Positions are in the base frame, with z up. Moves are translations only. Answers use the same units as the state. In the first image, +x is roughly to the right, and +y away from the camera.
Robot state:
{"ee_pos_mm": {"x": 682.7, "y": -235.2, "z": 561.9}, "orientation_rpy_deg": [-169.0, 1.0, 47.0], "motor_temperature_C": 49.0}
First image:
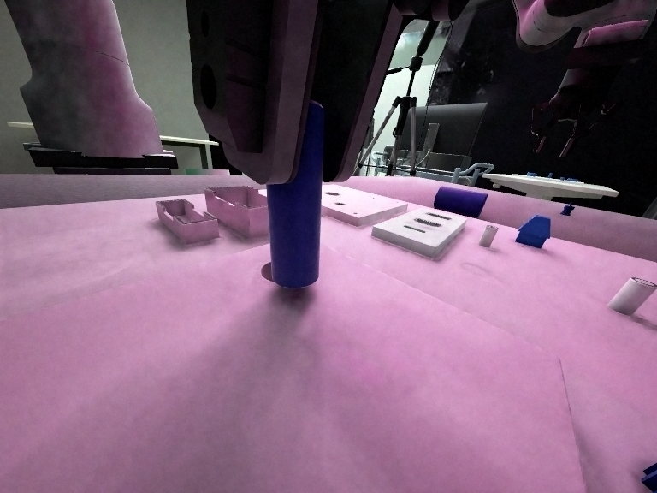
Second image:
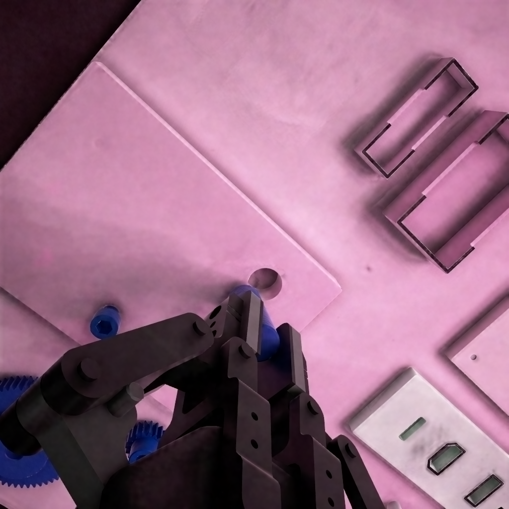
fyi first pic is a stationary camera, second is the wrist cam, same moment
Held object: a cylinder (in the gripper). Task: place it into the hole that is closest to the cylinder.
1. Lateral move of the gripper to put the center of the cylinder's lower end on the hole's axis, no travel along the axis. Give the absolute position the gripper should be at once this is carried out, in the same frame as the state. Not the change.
{"x": 676.7, "y": -225.1, "z": 561.9}
